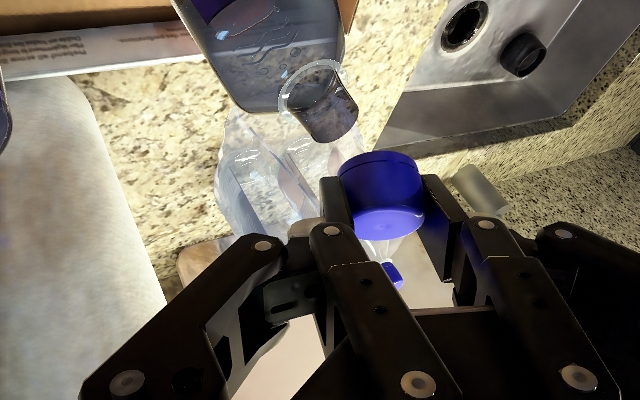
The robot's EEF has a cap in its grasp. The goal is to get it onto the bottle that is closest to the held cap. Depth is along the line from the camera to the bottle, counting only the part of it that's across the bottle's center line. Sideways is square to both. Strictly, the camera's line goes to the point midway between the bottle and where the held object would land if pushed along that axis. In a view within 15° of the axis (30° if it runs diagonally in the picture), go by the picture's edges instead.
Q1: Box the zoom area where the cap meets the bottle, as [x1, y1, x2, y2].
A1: [250, 20, 490, 260]
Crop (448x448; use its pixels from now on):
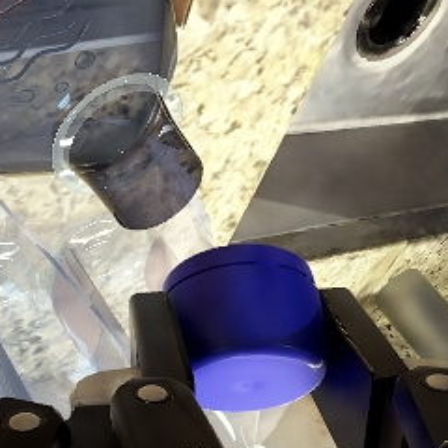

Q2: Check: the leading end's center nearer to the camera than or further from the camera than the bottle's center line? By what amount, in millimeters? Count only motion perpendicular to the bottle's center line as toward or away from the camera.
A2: Nearer, 5.8 mm

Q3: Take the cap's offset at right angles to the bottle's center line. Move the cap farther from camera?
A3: Yes

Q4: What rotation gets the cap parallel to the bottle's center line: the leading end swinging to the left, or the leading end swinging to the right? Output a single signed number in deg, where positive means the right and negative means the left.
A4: -26

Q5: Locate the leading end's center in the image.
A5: (236, 282)

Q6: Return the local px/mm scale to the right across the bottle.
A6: 4.6

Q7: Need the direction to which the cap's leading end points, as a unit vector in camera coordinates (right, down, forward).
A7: [-0.04, -0.89, 0.46]

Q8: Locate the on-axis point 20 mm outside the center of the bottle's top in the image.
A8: (207, 255)

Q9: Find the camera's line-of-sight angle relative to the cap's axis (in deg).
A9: 60 degrees

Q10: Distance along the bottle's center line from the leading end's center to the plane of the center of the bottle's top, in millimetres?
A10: 32.0 mm

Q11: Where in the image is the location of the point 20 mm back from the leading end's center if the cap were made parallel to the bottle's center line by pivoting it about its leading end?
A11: (295, 360)

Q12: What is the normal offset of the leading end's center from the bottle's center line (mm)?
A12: 5.9 mm
